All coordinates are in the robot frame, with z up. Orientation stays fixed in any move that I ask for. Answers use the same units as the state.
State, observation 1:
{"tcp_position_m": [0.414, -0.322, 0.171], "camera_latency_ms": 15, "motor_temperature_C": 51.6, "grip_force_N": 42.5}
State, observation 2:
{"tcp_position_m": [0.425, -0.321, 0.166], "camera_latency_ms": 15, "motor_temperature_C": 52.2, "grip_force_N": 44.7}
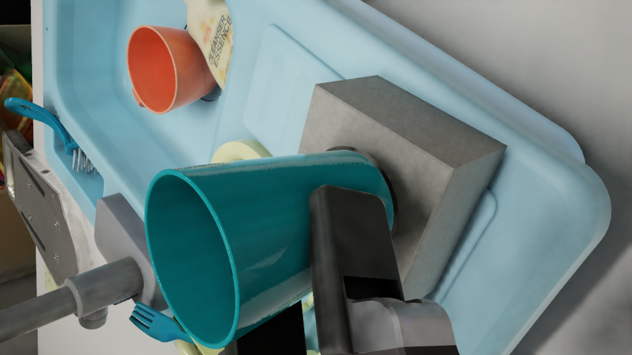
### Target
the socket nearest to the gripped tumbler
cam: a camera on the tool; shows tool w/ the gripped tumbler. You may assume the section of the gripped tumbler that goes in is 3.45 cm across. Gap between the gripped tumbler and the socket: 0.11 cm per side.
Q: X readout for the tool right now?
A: 0.425 m
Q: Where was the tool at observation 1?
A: [0.414, -0.322, 0.171]
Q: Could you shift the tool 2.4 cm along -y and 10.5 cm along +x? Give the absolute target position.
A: [0.530, -0.345, 0.166]
